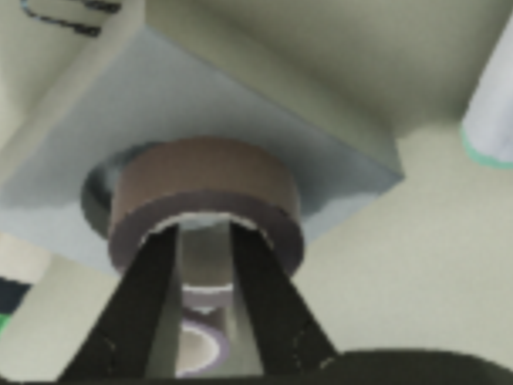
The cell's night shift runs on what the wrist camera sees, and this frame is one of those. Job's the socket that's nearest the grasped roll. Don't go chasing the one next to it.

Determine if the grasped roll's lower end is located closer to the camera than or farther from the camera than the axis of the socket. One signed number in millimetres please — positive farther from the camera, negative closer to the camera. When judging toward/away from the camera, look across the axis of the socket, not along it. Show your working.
Leading end at (205, 200), socket at (173, 205)
Gap along the axis ≈ 1.3 mm
Pushed straight in, it lands at (205, 195)
Its miss has a component of 9.7 px closer to the camera
Scale that way ≈ 2.81 px/mm
Offset = 9.7 / 2.81 = 3.5 mm
Answer: -3.5
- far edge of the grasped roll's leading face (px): (204, 255)
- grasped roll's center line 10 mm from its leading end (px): (206, 236)
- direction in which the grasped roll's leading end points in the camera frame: [0.02, -0.69, 0.73]
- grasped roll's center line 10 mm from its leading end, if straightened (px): (206, 237)
